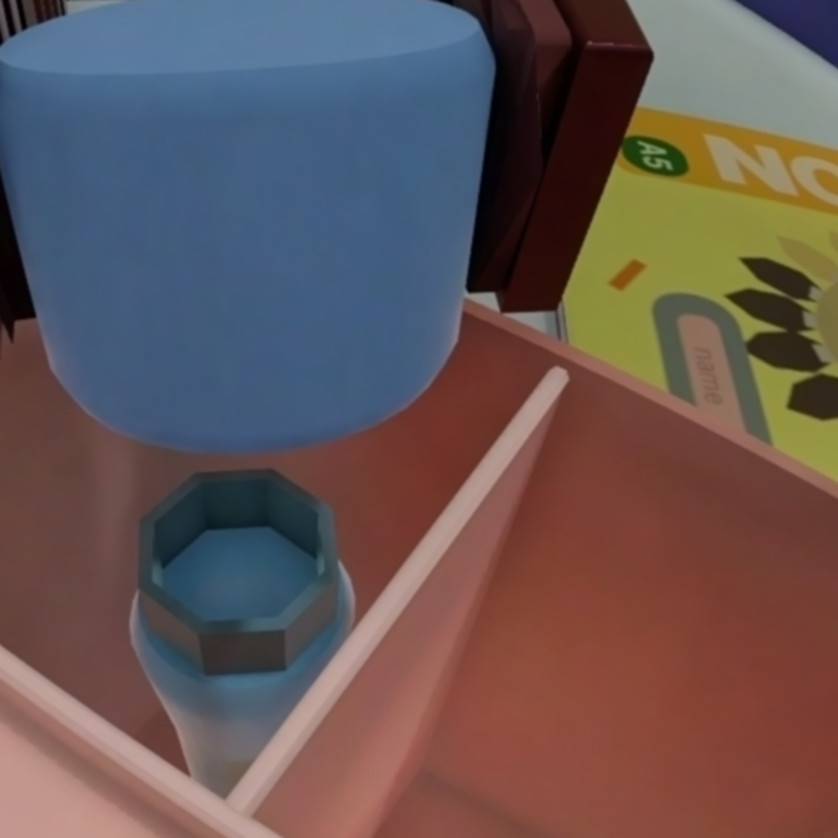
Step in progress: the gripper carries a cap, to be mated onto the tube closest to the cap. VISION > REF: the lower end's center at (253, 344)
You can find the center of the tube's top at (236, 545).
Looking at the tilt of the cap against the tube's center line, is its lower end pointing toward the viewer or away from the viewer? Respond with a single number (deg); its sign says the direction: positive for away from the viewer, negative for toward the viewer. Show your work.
If it were straight, the cap would be seen about 47° from end-on
It's seen about 60° from end-on
Its upper end leans 60 - 47 = 13° away from the viewer, so its lower end points toward the viewer
So: -13
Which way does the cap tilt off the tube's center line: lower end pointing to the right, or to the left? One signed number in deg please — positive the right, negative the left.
1
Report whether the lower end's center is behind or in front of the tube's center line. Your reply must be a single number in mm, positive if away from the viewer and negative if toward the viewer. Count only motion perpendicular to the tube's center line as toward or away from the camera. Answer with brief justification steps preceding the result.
Lower end at (253, 344), tube at (236, 545)
Gap along the axis ≈ 33.9 mm
Pushed straight on, it lands at (263, 616)
Its miss has a component of 72.0 px toward the viewer
Scale that way ≈ 8.83 px/mm
Offset = 72.0 / 8.83 = 8.2 mm
So: -8.2
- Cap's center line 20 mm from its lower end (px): (237, 36)
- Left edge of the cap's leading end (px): (58, 362)
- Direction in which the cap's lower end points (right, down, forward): [-0.01, 0.72, 0.69]
